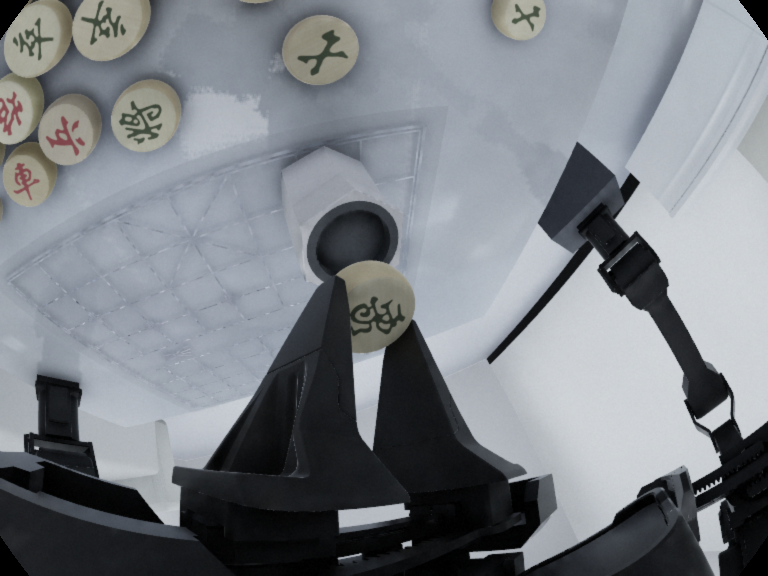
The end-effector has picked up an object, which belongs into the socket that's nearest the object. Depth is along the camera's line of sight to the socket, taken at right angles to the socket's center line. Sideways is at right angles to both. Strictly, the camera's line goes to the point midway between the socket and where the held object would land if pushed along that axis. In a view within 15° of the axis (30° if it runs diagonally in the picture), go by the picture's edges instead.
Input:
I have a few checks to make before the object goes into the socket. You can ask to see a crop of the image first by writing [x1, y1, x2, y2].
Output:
[240, 140, 450, 350]
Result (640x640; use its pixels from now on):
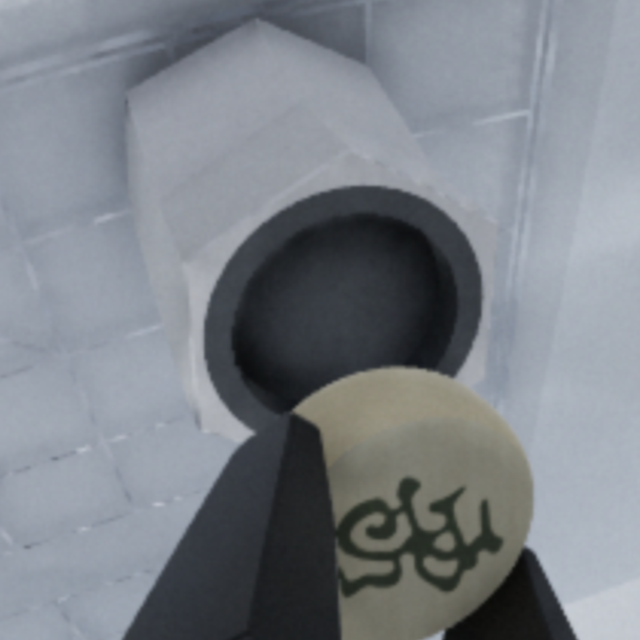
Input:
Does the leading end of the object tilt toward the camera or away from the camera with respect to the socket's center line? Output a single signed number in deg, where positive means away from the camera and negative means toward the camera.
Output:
+2
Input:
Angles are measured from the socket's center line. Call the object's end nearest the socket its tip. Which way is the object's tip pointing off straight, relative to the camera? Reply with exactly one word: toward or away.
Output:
away
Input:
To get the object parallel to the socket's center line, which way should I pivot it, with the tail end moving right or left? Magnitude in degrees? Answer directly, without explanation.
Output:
Left, 4°
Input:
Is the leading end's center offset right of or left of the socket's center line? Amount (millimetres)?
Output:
Left, 9.8 mm
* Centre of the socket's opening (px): (348, 325)
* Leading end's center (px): (370, 485)
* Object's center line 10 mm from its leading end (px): (402, 527)
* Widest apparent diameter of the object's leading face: 269 px
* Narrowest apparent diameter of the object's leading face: 208 px
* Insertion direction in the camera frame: [-0.39, -0.55, 0.74]
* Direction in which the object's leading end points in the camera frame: [-0.43, -0.49, 0.76]
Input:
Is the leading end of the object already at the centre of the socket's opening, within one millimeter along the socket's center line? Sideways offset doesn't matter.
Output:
No
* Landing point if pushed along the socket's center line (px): (294, 354)
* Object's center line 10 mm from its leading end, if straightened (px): (398, 532)
